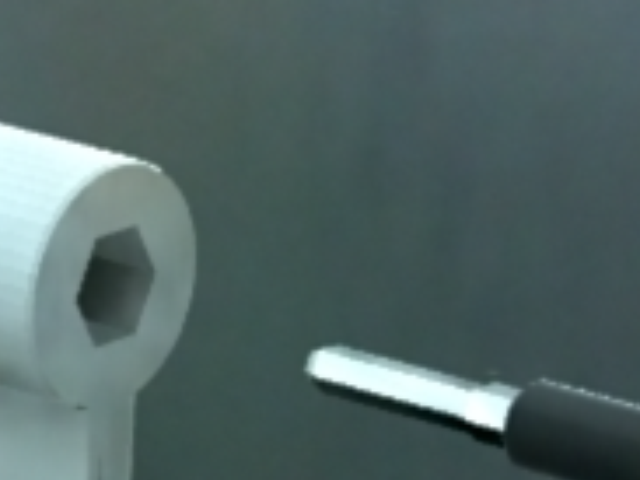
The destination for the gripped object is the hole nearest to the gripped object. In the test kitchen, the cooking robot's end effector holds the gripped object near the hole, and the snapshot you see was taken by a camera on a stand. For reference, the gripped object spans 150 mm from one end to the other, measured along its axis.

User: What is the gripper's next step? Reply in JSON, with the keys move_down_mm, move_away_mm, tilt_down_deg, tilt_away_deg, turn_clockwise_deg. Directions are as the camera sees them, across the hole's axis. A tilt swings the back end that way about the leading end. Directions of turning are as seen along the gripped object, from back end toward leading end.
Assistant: {"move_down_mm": -1.8, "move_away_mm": -0.2, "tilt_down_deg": 0, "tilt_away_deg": 0, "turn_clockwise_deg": 0}
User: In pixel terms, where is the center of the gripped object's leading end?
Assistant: (316, 365)
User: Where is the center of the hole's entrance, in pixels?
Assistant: (115, 286)
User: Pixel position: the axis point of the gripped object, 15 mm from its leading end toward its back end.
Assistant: (468, 408)
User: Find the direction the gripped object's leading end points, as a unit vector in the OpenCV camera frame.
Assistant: [-0.77, -0.21, 0.60]
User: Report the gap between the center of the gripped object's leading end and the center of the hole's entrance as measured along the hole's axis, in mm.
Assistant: 21
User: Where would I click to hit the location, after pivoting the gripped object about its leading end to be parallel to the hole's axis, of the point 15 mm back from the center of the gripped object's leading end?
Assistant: (468, 407)
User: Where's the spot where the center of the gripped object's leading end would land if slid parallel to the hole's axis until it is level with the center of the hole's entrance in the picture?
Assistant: (111, 307)
